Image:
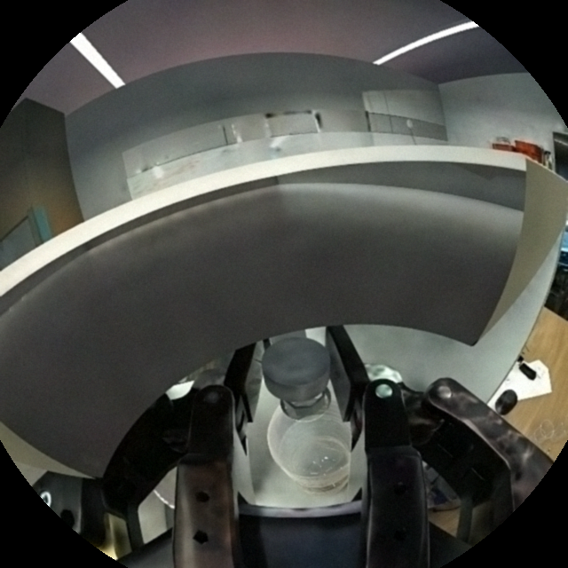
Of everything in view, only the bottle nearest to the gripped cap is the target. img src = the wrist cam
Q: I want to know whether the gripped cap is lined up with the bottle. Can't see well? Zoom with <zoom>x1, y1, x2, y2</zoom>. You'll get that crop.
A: <zoom>240, 310, 370, 440</zoom>
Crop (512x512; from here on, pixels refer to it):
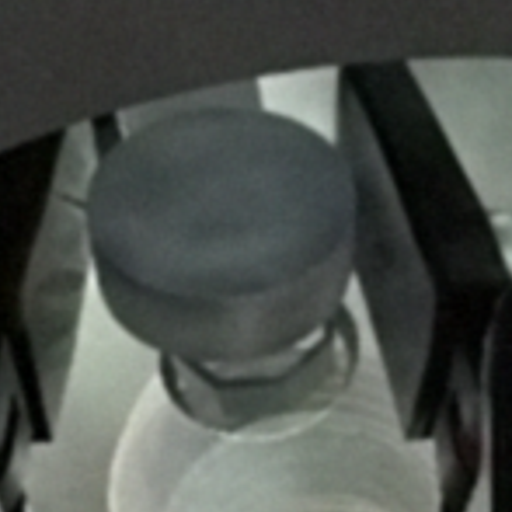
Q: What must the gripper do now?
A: Tilt the gripped cap's top 6° left, pivoting on its bottom. Shift the gripped cap 5 mm farther from the camera. Then push it straight on.
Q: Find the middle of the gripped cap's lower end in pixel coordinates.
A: (224,260)
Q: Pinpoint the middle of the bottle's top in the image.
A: (250,318)
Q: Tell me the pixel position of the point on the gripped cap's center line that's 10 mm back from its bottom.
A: (220,198)
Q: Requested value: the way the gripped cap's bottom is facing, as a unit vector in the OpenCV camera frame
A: [0.08, 0.90, 0.44]
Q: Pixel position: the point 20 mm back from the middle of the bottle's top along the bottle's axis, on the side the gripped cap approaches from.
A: (228,221)
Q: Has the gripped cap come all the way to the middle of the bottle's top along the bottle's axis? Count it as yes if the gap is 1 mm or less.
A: No
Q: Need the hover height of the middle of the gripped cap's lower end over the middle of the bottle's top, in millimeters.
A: 20 mm
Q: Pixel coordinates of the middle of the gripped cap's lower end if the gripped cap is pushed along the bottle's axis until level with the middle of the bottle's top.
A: (247,352)
